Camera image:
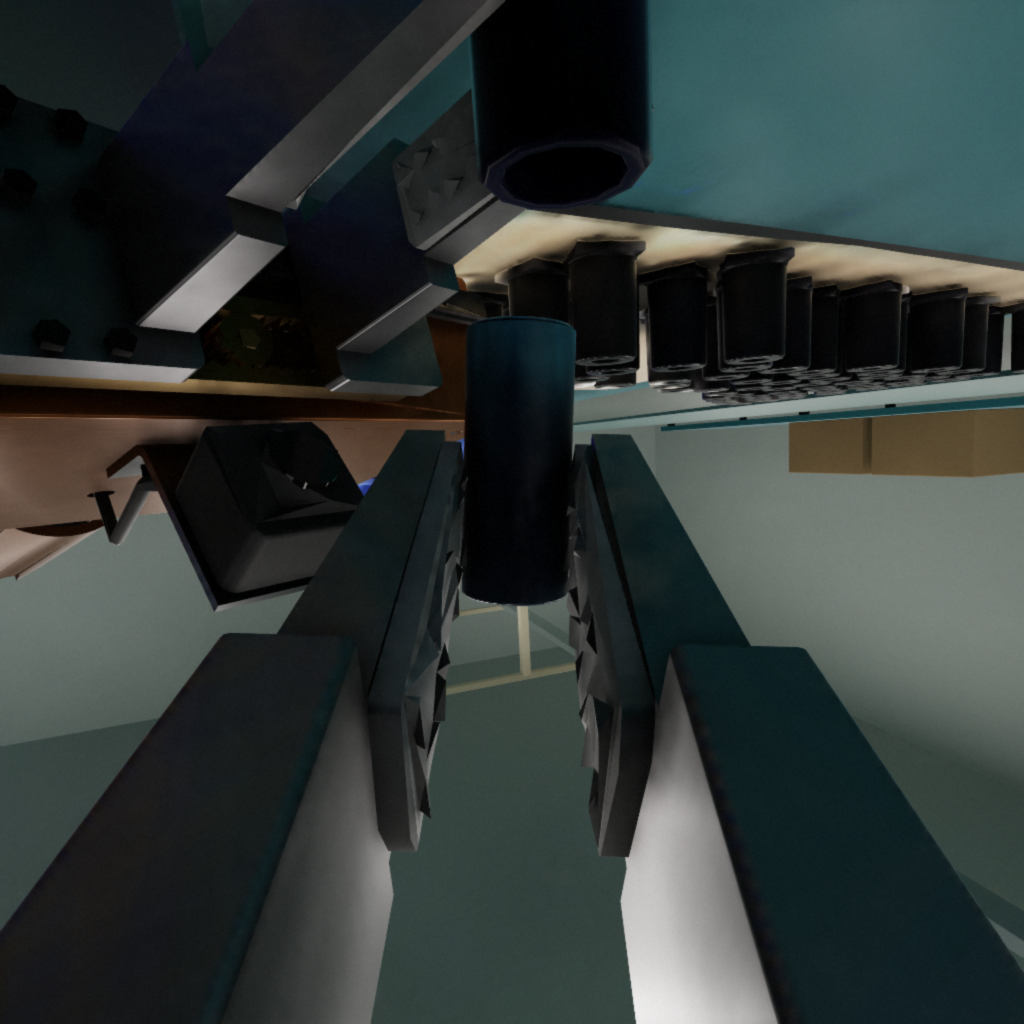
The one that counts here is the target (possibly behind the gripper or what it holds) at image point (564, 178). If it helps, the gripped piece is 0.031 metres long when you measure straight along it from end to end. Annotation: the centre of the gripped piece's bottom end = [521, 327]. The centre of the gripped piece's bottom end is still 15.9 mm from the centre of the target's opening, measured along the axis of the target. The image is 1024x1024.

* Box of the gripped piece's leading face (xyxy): [466, 314, 576, 338]
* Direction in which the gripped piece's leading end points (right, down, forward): [0.03, -1.00, -0.09]
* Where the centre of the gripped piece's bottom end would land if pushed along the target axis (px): [514, 181]
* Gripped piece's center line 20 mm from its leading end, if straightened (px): [529, 501]
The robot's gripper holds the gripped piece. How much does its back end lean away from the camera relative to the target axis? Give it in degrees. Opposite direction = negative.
-1
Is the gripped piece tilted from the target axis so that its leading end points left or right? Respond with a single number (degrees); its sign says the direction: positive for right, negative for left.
4
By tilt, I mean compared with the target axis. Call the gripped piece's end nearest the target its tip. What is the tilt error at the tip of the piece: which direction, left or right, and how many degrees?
Right, 4°
